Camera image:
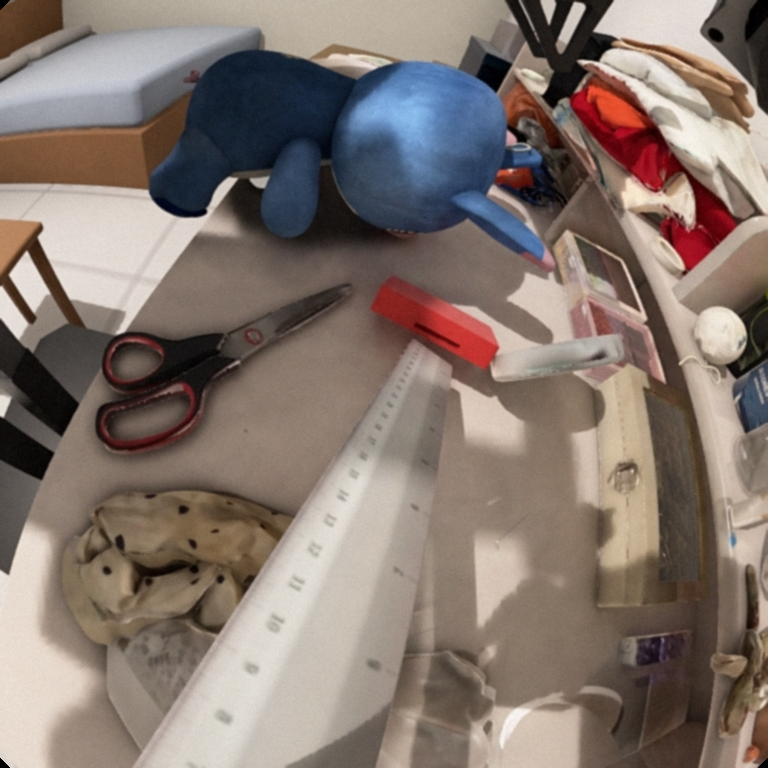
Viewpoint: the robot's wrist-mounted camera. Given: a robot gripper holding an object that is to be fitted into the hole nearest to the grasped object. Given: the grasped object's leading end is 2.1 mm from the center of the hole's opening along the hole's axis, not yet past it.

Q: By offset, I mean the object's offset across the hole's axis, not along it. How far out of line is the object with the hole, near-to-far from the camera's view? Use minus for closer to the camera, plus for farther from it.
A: +12 mm
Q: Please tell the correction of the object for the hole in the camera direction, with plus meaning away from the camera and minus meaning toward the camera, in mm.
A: -12 mm
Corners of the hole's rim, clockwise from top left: (415, 321), (460, 345), (458, 349), (413, 326)
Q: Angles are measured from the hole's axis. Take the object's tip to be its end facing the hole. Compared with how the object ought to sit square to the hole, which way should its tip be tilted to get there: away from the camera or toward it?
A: Toward it
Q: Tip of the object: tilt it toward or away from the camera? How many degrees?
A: Toward, 4°
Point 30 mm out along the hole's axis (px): (436, 350)
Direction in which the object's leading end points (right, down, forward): [0.21, -0.33, 0.92]
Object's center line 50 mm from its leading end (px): (423, 376)
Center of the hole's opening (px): (437, 335)
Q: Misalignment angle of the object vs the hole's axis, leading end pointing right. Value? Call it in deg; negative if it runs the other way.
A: 3
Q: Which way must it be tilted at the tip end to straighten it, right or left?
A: left
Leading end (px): (431, 353)
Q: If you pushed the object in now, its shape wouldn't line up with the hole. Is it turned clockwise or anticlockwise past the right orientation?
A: It's turned clockwise past it.
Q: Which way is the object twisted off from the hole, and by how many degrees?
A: Clockwise, 7°
